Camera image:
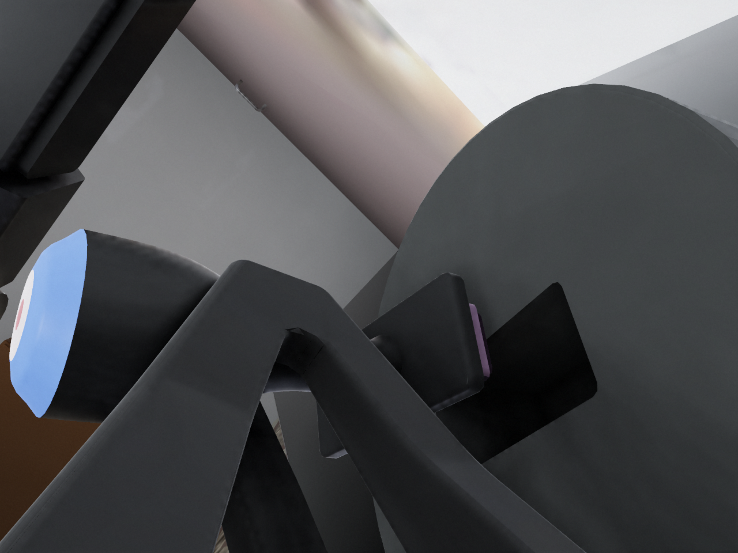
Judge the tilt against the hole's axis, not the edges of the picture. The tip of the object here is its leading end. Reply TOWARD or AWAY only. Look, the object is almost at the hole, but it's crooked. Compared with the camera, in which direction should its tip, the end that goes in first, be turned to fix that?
TOWARD
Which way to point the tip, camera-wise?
Toward the camera.
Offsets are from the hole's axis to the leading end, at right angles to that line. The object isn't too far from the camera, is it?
Yes, it is.
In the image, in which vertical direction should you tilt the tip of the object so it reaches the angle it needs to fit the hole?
Up
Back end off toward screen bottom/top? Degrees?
Toward screen top, 3°
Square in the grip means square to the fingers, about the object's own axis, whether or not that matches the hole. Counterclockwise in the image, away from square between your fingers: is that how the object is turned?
No
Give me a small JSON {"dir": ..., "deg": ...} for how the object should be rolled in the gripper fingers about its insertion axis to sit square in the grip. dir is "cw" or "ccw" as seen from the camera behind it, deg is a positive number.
{"dir": "ccw", "deg": 20}
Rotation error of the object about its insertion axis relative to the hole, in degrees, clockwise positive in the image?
+5
